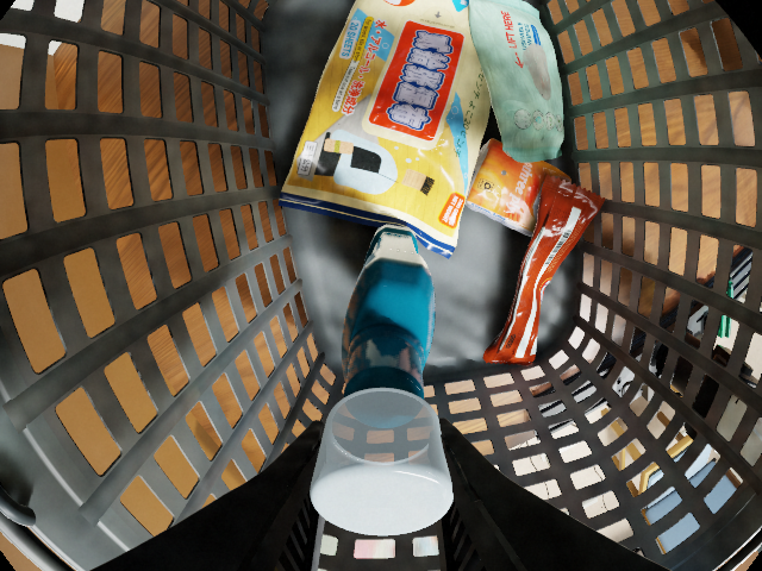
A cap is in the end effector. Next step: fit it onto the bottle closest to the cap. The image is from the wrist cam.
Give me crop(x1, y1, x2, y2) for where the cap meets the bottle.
crop(250, 290, 500, 540)
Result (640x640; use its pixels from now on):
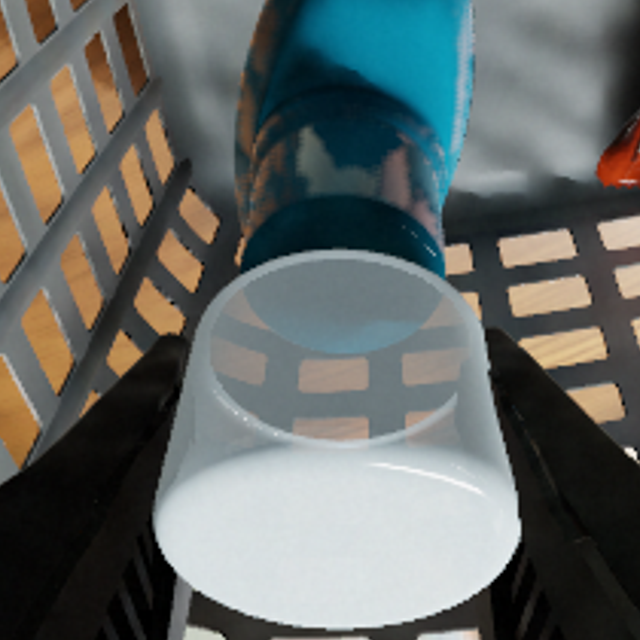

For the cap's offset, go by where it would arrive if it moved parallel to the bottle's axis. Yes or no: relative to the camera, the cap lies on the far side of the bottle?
Yes

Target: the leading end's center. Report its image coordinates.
[340, 359]

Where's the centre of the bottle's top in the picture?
[342, 285]

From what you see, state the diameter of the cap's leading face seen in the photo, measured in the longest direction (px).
291 px

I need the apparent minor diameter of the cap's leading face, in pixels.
202 px

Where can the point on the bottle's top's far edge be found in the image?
[339, 359]

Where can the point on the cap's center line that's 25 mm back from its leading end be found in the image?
[336, 540]

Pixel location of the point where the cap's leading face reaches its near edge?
[345, 245]

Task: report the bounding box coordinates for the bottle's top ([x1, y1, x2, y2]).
[239, 201, 445, 358]

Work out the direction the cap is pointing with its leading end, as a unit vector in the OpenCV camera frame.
[0.02, -0.32, 0.95]

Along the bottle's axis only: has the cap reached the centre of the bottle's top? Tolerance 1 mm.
no

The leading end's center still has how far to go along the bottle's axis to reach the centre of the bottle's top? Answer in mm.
12 mm

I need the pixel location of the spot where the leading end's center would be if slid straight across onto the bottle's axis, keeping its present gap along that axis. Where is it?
[339, 350]
